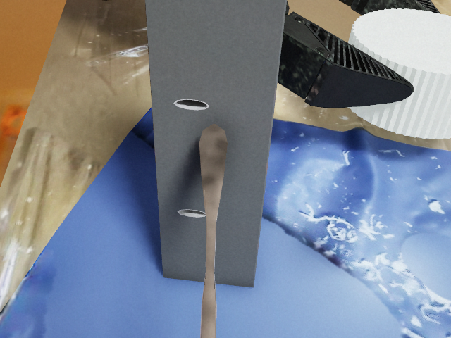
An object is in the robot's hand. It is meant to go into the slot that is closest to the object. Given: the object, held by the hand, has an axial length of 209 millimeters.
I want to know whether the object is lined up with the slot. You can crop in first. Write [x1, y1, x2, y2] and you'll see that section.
[150, 60, 270, 180]
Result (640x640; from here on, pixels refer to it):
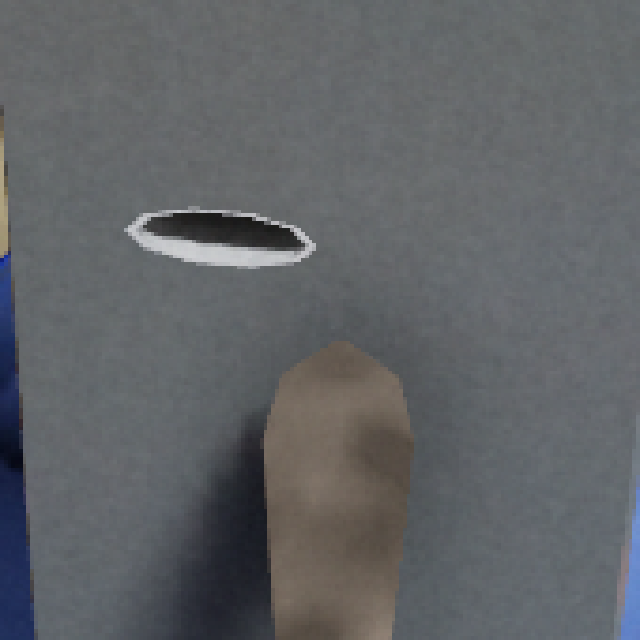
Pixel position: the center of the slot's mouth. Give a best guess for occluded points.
(221, 238)
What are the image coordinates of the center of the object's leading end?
(340, 344)
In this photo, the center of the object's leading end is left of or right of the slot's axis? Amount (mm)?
9.3 mm right
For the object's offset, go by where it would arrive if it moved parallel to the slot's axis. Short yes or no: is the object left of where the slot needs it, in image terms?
No
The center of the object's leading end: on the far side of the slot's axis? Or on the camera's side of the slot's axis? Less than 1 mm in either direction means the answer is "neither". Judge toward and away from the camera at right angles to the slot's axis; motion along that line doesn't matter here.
far side
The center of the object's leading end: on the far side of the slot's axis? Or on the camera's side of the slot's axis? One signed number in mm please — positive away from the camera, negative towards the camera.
+3.7
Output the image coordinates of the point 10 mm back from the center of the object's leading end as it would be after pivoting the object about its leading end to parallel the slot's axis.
(320, 434)
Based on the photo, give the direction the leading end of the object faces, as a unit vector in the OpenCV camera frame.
[0.00, -0.74, 0.68]
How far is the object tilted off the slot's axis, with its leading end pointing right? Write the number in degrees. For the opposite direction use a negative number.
-8
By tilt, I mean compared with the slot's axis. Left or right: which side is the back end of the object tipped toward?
Right
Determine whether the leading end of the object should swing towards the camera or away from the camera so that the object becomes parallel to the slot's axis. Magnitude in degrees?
6° away
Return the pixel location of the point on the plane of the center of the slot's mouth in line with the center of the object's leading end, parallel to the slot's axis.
(346, 320)
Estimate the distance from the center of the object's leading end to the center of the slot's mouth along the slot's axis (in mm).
2.9
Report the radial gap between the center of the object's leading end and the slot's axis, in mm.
10.0
